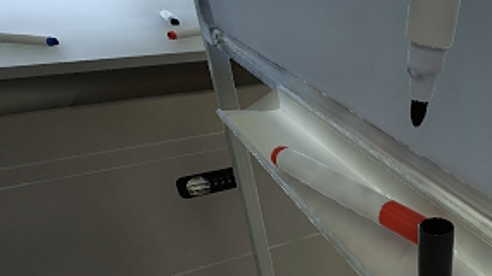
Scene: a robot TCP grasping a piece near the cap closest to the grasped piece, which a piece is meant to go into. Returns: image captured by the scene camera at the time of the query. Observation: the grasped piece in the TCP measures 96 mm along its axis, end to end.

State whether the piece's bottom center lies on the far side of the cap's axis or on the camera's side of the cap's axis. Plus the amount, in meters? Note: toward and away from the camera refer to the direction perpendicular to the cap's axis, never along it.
Camera's side, 0.0044 m
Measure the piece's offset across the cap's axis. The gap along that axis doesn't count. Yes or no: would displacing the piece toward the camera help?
No
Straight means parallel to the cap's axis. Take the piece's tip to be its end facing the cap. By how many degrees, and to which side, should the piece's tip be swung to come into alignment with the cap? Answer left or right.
10 degrees, right
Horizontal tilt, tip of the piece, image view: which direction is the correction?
Right
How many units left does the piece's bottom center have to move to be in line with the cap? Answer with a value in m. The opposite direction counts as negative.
-0.0050
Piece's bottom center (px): (415,126)
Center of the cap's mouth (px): (436,226)
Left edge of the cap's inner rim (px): (420,226)
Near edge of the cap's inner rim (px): (436,234)
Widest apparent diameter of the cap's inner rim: 31 px
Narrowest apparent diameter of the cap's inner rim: 16 px
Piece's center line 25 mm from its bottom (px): (432,18)
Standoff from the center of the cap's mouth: 0.0316 m
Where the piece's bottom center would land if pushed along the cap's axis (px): (418,234)
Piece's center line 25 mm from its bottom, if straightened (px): (412,16)
